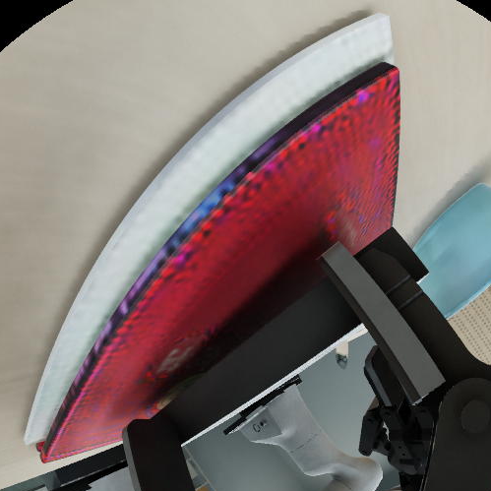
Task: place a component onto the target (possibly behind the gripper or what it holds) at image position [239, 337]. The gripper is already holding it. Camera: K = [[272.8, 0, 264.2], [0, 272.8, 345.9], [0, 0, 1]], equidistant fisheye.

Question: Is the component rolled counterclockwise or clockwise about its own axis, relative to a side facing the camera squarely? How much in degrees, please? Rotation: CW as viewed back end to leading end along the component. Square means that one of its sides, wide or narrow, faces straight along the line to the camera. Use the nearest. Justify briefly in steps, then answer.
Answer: Across its leading end, its midline runs from [183, 414] to [388, 260]
Square to the camera, that would run from [158, 423] to [379, 277]
So it's rolled about 22° counterclockwise
Answer: counterclockwise, 22°

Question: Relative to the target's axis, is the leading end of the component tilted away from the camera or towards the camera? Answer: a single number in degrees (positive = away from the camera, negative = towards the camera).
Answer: -5

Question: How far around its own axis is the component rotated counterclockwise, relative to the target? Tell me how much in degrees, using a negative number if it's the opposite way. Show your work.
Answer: Across its leading end, its midline runs from [183, 414] to [388, 260]
Matched to the target, that would run from [179, 416] to [388, 262]
So it's rolled about 3° counterclockwise
Answer: 3

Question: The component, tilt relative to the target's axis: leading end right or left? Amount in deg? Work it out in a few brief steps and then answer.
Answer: Leading end at [269, 350]
10 mm back along its center line: [280, 367]
If it were straight, that would be at [281, 366]
The difference has a component of 1.1 px left
At about 1.99 px/mm, that's 1.1 / 1.99 = 0.6 mm
Its back end leans asin(0.6 / 10) = 3° that way, so its leading end points right
Answer: right, 3°

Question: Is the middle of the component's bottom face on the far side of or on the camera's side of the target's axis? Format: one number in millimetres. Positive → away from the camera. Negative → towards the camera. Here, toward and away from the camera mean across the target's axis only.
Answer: -1.2

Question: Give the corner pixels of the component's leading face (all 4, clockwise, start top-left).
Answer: [124, 440], [394, 223], [385, 278], [223, 396]

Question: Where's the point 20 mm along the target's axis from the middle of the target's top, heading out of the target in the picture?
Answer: [261, 367]

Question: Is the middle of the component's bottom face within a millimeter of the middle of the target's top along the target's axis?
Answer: no

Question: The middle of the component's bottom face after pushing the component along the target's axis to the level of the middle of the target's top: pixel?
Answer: [251, 327]
